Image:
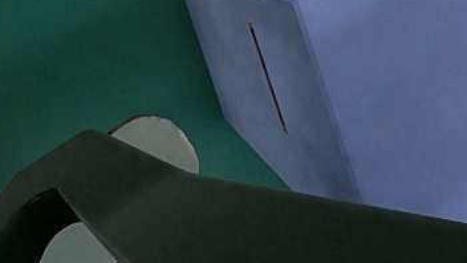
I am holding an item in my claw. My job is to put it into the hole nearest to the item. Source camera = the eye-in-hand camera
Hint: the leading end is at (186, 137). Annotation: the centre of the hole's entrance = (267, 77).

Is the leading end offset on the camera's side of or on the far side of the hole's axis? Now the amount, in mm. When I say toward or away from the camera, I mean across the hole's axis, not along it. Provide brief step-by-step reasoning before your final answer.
Leading end at (186, 137), hole at (267, 77)
Gap along the axis ≈ 17.1 mm
Pushed straight in, it lands at (287, 98)
Its miss has a component of 10.2 px towards the camera
Scale that way ≈ 1.49 px/mm
Offset = 10.2 / 1.49 = 6.8 mm
Answer: Camera's side, 6.8 mm
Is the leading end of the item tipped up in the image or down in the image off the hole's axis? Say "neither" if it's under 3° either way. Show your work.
Leading end at (186, 137)
20 mm back along its center line: (81, 225)
If it were straight, that would be at (62, 184)
The difference has a component of 44.7 px down in the image
At about 7.07 px/mm, that's 44.7 / 7.07 = 6.3 mm
Its back end leans asin(6.3 / 20) = 18° that way, so its leading end points up in the image
Answer: Up
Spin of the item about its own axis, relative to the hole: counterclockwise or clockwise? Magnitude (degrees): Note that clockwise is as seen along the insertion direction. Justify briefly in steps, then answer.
Across its leading end, its midline runs from (166, 109) to (205, 164)
Matched to the hole, that would run from (164, 107) to (207, 166)
So it's rolled about 9° clockwise
Answer: Clockwise, 9°
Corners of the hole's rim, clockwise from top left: (249, 27), (252, 28), (286, 129), (282, 126)
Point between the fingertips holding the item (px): (95, 204)
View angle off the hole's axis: 76°
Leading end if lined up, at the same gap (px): (173, 113)
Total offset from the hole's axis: 8.0 mm
